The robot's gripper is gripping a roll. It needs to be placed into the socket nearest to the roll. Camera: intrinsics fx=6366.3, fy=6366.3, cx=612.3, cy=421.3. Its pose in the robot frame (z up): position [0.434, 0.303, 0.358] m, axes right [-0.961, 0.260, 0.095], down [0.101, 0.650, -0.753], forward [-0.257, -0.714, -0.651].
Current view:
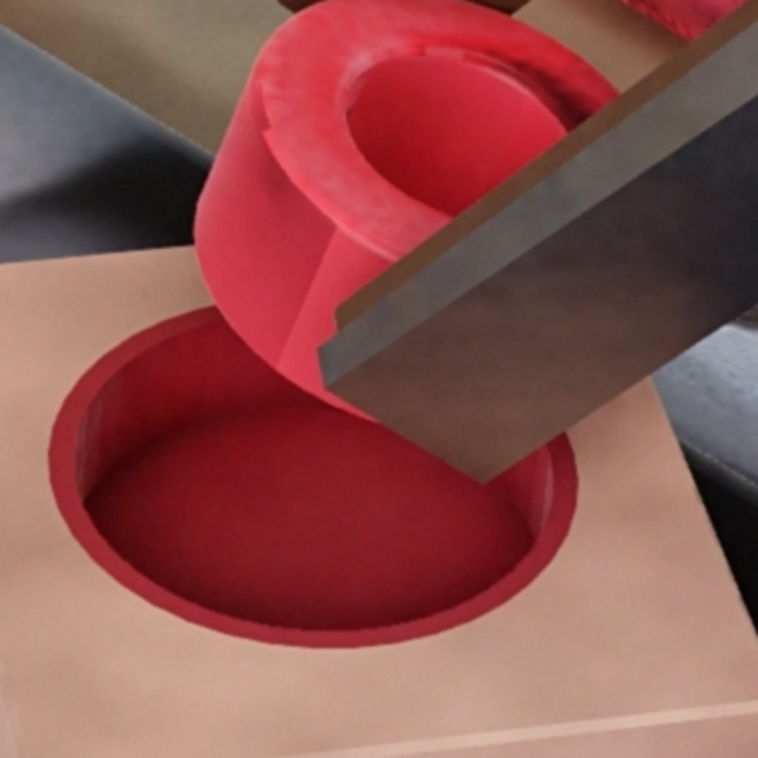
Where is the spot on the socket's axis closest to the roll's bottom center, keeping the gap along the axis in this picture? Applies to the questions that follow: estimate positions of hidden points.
[321, 386]
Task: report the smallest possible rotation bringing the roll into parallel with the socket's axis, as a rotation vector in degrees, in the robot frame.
[5, 13, 0]
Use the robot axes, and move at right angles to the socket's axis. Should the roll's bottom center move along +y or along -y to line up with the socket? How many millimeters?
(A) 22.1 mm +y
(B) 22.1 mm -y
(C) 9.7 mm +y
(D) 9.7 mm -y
C
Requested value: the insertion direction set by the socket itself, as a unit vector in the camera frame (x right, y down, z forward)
[-0.09, 0.75, 0.65]
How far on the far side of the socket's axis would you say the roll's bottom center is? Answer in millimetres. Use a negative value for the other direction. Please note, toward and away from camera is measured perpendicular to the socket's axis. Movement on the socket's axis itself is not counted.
11.6
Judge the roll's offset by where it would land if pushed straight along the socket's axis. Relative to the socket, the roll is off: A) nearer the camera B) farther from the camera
B
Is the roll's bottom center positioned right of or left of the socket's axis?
right
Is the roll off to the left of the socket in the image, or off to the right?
It's off to the right.
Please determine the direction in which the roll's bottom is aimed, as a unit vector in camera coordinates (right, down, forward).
[-0.33, 0.69, 0.64]
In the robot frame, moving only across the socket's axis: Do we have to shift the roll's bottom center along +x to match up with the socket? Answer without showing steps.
yes
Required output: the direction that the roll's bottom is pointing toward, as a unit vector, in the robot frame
[0.23, -0.09, -0.97]
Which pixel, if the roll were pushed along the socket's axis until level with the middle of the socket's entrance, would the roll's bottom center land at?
[388, 368]
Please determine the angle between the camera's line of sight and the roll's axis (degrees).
50.7°
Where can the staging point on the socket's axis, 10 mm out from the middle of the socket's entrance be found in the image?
[323, 360]
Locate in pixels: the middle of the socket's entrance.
[314, 467]
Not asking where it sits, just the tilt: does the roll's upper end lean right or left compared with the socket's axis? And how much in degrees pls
right, 14.1°
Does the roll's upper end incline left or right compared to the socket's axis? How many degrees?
right, 14.1°
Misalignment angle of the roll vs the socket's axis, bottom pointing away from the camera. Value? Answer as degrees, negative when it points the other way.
1.3
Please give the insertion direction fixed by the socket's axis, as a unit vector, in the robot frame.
[0.00, 0.00, -1.00]
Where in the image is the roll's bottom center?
[396, 288]
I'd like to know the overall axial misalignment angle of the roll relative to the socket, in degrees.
14.2°
